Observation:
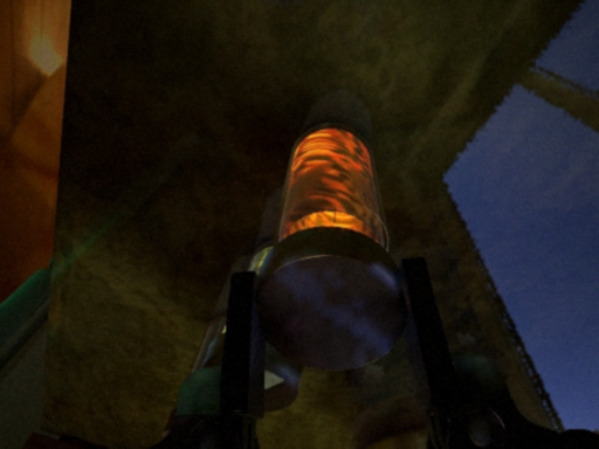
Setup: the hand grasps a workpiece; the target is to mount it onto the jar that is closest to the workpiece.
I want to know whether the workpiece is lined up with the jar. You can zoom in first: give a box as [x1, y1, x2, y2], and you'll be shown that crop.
[200, 190, 430, 420]
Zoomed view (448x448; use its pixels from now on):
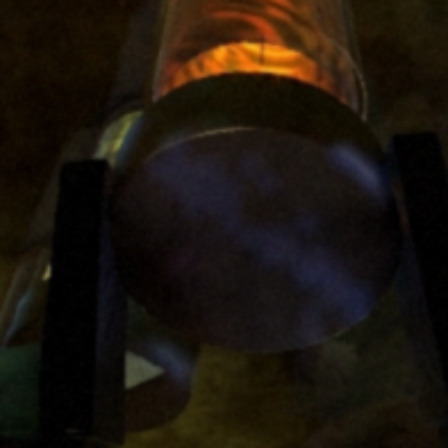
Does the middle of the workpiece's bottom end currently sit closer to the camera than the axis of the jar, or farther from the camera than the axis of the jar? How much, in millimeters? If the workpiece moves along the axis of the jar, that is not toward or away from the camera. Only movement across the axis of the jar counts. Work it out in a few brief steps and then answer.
Leading end at [249, 192], jar at [251, 157]
Gap along the axis ≈ 8.2 mm
Pushed straight on, it lands at [251, 159]
Its miss has a component of 2.6 px farther from the camera
Scale that way ≈ 4.37 px/mm
Offset = 2.6 / 4.37 = 0.6 mm
Answer: farther, 0.6 mm
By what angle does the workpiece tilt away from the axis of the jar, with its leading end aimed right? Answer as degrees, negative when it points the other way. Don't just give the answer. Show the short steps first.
Leading end at [249, 192]
10 mm back along its center line: [248, 234]
If it were straight, that would be at [246, 238]
The difference has a component of 1.7 px right
At about 6.61 px/mm, that's 1.7 / 6.61 = 0.3 mm
Its rear end leans asin(0.3 / 10) = 2° that way, so its leading end points left
Answer: -2
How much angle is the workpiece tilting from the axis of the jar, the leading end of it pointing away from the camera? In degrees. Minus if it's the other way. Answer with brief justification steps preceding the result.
Leading end at [249, 192]
10 mm back along its center line: [248, 234]
If it were straight, that would be at [246, 238]
The difference has a component of 4.2 px closer to the camera
At about 4.57 px/mm, that's 4.2 / 4.57 = 0.9 mm
Its rear end leans asin(0.9 / 10) = 5° that way, so its leading end points farther from the camera
Answer: 5
